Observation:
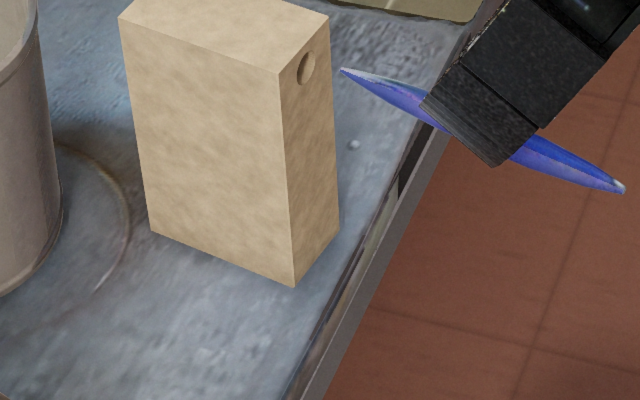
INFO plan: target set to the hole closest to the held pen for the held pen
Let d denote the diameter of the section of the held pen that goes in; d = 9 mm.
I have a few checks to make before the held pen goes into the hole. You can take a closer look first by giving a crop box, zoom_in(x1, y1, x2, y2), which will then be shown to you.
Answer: zoom_in(290, 0, 440, 150)
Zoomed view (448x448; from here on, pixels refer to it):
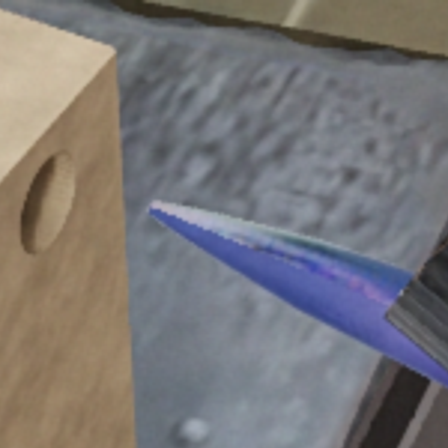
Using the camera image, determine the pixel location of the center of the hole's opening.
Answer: (48, 202)
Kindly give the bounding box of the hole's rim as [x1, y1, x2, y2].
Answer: [19, 150, 75, 254]
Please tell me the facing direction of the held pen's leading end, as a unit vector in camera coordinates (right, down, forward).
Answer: [-0.88, -0.40, 0.27]
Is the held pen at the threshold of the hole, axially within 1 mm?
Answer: no
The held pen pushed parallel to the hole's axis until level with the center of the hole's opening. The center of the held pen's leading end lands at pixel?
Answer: (53, 173)
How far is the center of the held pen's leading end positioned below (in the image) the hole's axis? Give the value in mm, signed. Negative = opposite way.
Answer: -2.8
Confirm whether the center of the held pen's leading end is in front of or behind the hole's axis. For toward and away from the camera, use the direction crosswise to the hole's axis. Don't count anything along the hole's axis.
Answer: in front
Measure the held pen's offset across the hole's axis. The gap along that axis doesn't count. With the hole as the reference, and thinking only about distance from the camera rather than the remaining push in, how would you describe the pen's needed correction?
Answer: Further from the camera
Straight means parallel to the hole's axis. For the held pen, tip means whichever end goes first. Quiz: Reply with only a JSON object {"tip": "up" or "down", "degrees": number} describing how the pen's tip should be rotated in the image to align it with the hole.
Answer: {"tip": "down", "degrees": 3.8}
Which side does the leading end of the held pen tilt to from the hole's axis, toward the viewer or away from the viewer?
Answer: toward
